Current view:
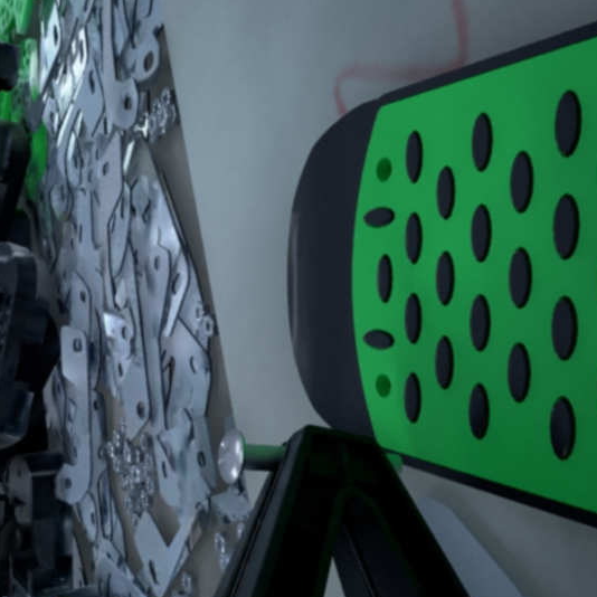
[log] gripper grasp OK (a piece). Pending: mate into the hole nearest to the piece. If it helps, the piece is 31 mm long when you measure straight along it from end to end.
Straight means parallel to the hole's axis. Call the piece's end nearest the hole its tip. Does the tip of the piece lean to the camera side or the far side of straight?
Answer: It leans to the camera side, by 3.5°.
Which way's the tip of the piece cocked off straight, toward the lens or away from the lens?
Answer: Toward
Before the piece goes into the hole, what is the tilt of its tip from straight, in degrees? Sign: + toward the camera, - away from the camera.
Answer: +3.5°
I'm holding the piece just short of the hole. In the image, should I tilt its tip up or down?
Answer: Up
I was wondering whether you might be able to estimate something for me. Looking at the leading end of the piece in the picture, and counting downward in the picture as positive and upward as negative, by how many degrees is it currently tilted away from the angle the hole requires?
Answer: +11.3°
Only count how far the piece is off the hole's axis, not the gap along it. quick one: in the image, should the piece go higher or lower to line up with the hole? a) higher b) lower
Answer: a
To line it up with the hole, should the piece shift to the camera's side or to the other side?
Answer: the other side
